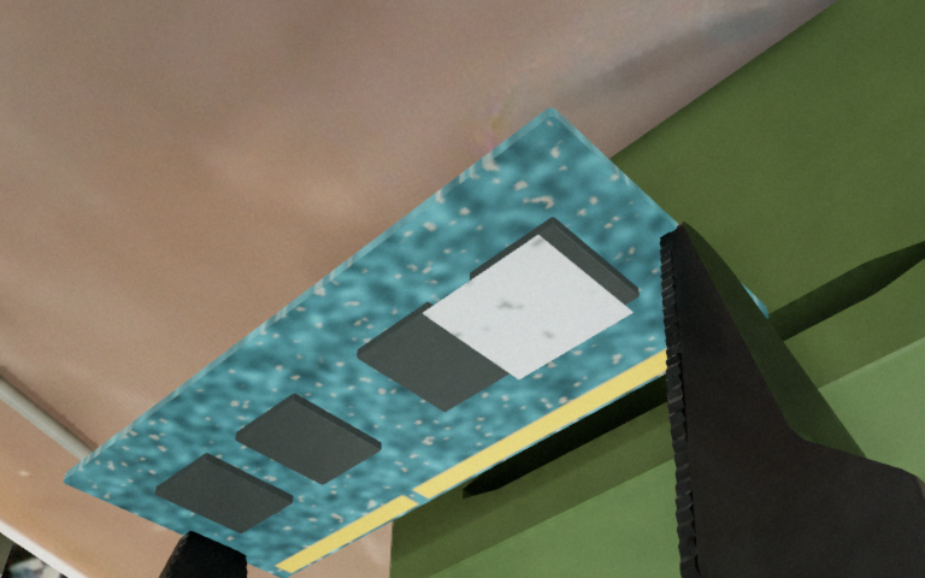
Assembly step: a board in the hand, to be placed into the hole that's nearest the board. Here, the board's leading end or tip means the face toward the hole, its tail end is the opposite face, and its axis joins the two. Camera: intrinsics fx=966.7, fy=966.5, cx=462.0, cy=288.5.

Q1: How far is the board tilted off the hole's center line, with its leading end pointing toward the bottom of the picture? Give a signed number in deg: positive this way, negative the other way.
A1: -1

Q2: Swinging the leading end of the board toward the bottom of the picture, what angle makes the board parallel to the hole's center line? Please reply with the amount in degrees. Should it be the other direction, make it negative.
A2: 1

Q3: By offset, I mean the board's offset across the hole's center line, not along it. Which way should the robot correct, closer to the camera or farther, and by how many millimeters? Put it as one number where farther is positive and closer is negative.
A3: +6.7 mm

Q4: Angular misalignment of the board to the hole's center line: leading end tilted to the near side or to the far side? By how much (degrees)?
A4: 1 deg to the far side

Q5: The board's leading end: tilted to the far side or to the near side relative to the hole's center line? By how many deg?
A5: 1 deg to the far side

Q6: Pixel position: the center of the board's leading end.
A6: (487, 465)

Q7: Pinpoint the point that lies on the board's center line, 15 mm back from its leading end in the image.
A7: (383, 402)

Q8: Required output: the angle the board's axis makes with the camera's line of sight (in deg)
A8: 52

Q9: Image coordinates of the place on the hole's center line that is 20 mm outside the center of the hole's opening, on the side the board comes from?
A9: (562, 304)

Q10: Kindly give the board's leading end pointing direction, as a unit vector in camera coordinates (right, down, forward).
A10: [0.69, 0.50, 0.52]

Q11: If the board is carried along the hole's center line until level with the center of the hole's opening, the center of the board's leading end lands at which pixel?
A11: (608, 540)
